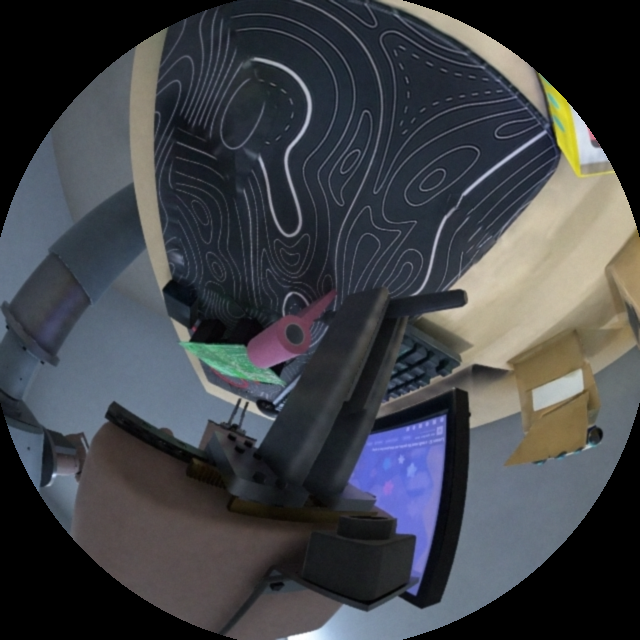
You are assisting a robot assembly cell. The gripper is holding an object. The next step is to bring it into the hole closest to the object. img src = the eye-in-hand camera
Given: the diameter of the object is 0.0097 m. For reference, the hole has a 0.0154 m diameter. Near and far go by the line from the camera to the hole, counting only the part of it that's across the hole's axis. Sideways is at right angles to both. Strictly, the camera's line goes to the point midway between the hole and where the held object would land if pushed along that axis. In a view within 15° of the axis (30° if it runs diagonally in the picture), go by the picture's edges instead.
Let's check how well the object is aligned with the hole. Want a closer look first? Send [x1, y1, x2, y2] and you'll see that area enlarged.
[250, 260, 350, 360]
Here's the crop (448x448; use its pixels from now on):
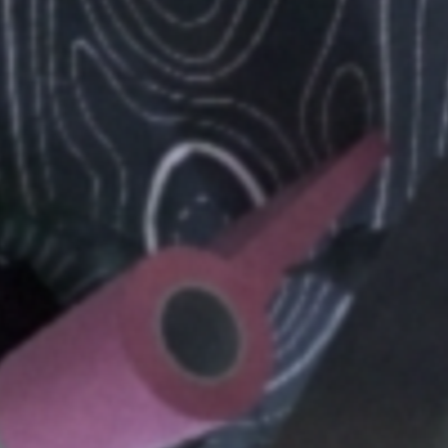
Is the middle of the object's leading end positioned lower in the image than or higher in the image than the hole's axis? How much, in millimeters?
1.9 mm higher
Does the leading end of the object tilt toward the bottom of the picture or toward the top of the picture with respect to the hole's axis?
up
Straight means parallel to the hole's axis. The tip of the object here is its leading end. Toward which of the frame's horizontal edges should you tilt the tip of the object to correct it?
Toward the bottom edge
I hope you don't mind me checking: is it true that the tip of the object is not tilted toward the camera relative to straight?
Yes
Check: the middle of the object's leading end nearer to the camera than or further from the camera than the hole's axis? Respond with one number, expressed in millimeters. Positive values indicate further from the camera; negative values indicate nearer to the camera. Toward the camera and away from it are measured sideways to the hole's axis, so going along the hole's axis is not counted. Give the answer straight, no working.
2.4
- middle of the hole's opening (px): (201, 332)
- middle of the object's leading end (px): (281, 272)
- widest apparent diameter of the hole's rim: 95 px
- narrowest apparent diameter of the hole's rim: 73 px
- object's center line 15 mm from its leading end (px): (342, 263)
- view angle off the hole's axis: 38.7°
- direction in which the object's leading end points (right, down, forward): [-0.58, 0.09, 0.81]
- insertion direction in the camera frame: [-0.63, 0.35, 0.70]
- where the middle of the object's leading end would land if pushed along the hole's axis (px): (205, 316)
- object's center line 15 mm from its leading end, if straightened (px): (347, 235)
